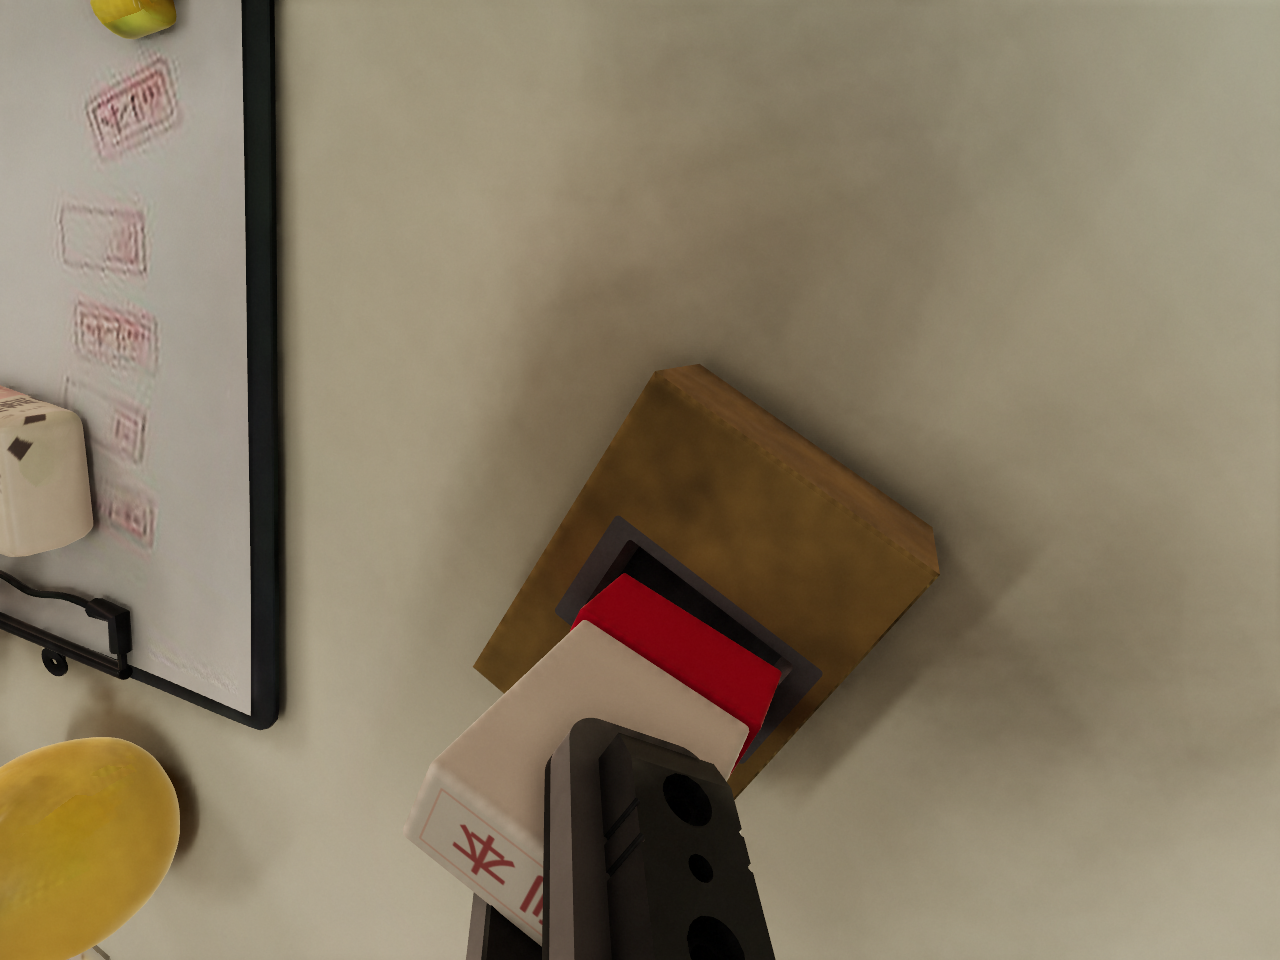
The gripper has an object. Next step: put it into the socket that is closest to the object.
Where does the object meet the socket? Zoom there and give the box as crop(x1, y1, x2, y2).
crop(330, 430, 860, 960)
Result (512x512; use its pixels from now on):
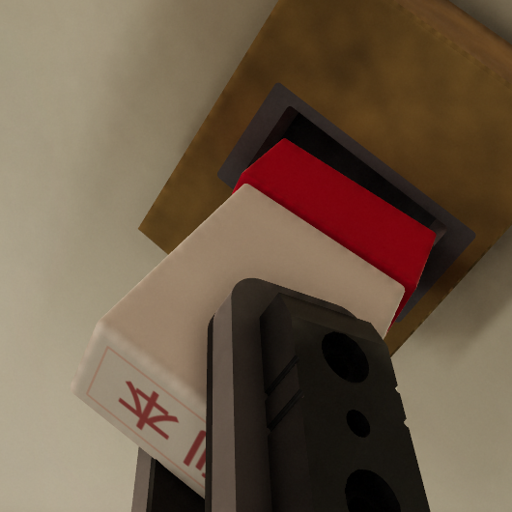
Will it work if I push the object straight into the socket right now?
Not yet. Roll the object 7° clockwise, as seen from its rear end. Shift the object 2.0 mm left. Then slide it straight in.
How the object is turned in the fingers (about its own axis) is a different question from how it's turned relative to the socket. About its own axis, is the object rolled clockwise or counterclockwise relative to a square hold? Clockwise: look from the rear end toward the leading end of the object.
counterclockwise
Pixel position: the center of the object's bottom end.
(340, 216)
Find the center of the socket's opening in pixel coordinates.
(338, 203)
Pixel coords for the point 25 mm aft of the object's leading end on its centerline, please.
(296, 276)
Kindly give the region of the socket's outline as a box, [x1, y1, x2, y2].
[238, 104, 449, 300]
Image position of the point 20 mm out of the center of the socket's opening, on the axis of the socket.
(307, 246)
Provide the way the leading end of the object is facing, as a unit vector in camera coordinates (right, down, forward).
[0.36, -0.20, 0.91]
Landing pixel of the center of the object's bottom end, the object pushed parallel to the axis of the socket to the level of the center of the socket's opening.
(346, 206)
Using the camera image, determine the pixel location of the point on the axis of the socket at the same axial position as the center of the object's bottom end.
(331, 212)
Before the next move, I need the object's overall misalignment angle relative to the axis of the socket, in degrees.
1°
